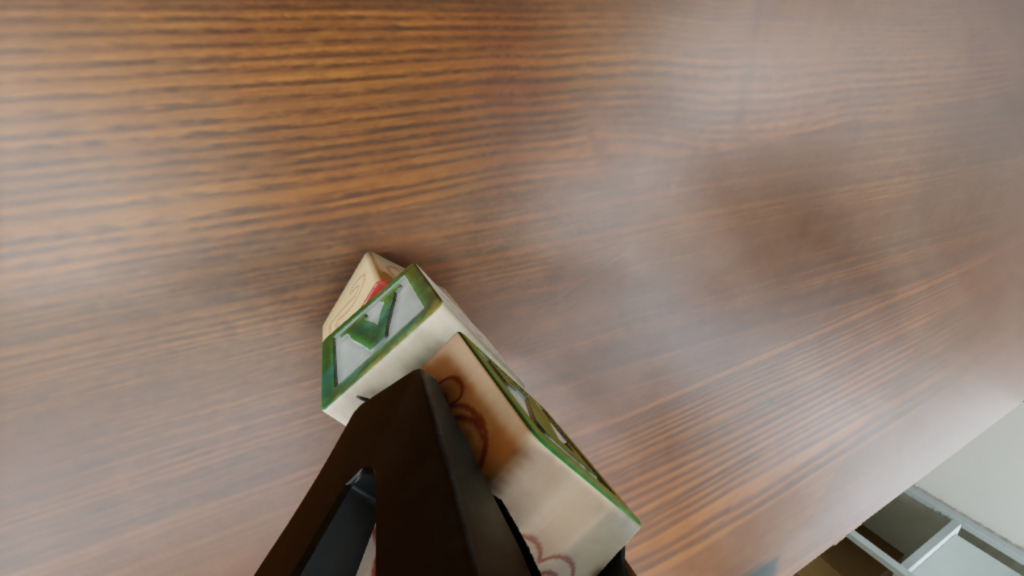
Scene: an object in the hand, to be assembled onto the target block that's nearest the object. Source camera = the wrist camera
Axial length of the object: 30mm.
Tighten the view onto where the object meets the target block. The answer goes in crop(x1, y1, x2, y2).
crop(230, 160, 620, 550)
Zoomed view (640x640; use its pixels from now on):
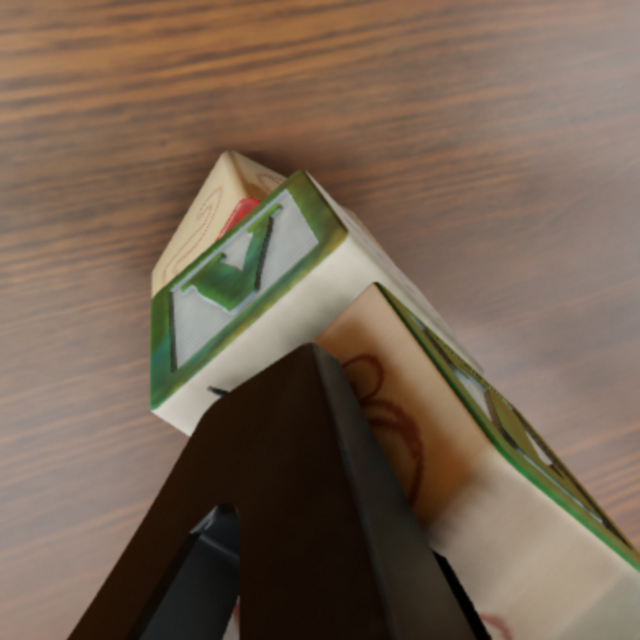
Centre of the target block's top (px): (338,394)
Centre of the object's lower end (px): (360,441)
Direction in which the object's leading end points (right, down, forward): [-0.42, -0.32, 0.85]
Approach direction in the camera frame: [-0.40, -0.32, 0.86]
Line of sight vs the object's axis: 41 degrees
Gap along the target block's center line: 7 mm
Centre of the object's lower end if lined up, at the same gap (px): (351,427)
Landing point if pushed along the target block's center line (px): (346,408)
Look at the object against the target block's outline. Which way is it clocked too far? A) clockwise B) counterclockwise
B
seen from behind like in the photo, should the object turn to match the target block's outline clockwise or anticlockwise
clockwise
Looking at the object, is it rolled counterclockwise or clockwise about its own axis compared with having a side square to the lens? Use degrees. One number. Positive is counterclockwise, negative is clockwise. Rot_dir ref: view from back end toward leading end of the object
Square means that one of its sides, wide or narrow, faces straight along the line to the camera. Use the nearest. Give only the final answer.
+22
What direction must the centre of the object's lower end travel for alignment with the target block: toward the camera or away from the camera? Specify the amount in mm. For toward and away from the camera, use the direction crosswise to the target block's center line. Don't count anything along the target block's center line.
Toward, 2 mm
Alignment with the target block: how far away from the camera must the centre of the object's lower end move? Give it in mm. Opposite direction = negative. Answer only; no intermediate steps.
-2
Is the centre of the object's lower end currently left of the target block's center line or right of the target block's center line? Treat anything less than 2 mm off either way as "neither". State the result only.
neither
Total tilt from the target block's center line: 1 degree
